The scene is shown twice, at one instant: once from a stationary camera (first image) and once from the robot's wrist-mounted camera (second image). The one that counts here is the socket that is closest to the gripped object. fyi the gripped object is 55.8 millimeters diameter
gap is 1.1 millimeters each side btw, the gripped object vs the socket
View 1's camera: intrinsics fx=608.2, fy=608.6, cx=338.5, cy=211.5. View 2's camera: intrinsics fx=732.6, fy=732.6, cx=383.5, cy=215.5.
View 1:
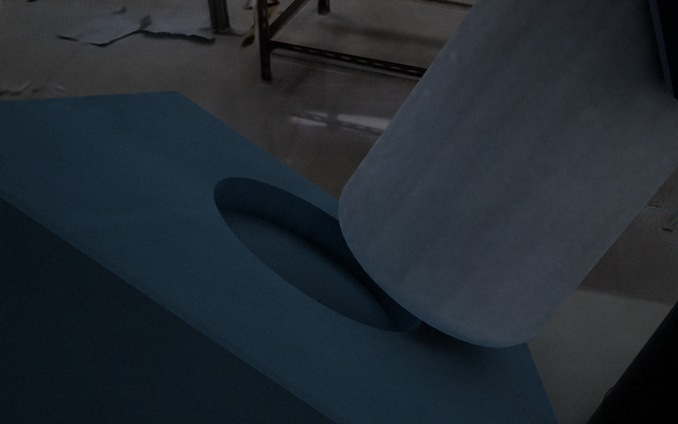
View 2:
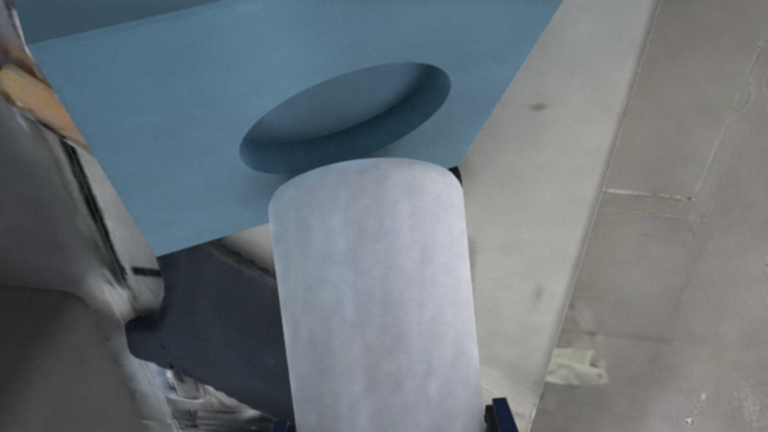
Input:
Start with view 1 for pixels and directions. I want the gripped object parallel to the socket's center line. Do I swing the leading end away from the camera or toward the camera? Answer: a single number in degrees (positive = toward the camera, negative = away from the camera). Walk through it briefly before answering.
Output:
If it were straight, the gripped object would be seen about 77° from end-on
It's seen about 63° from end-on
Its tail end leans 77 - 63 = 14° toward the camera, so its leading end points away from the camera
=> 14

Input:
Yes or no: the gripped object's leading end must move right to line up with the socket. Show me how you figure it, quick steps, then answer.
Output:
Leading end at [433, 262], socket at [321, 248]
Gap along the axis ≈ 11.7 mm
Pushed straight in, it lands at [405, 299]
Its miss has a component of 97.6 px right
Scale that way ≈ 4.15 px/mm
Offset = 97.6 / 4.15 = 23.5 mm
=> no
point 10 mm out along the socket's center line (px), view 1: [344, 214]
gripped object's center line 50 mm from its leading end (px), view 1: [568, 87]
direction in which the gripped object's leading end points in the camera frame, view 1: [-0.47, 0.74, 0.48]
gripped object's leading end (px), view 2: [364, 191]
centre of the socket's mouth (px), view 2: [347, 124]
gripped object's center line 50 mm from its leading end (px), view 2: [384, 364]
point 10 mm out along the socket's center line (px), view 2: [360, 157]
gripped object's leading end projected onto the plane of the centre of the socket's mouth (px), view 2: [351, 155]
